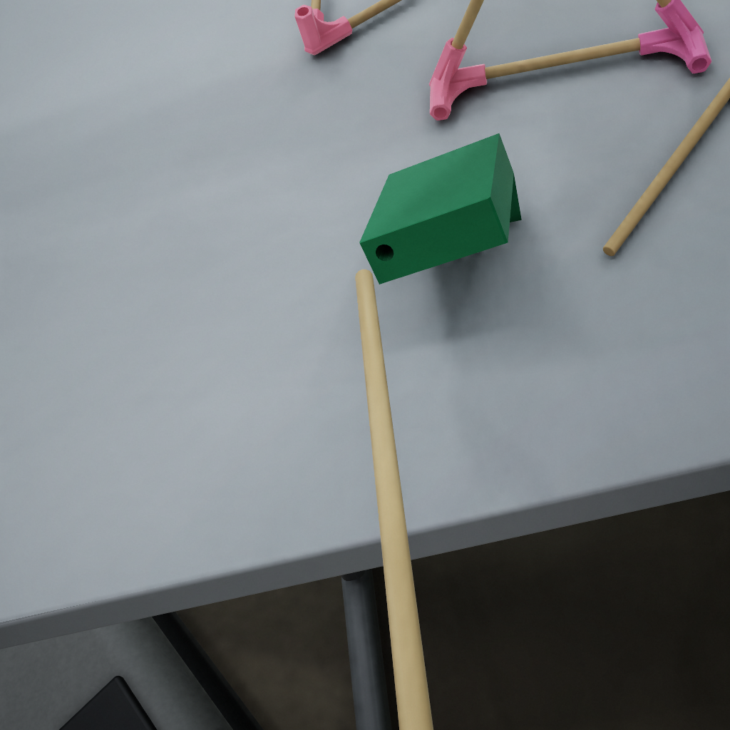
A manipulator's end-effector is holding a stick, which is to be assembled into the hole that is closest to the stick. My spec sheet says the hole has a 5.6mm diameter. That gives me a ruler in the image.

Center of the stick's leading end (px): [363, 276]
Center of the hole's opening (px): [384, 252]
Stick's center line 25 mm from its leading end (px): [369, 328]
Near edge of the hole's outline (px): [387, 245]
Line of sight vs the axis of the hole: 27 deg
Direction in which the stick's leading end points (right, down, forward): [-0.06, -0.59, 0.81]
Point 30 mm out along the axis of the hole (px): [367, 300]
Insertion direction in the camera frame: [0.18, -0.54, 0.82]
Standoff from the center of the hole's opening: 32.3 mm
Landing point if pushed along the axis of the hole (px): [383, 227]
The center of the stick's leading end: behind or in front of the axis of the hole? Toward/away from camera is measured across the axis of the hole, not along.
In front
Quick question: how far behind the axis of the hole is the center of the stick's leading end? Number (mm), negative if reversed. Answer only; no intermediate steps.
-7.8
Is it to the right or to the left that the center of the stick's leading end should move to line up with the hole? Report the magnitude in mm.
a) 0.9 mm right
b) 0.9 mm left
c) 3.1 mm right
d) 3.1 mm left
c
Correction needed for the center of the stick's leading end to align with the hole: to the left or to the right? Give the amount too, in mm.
3.1 mm right
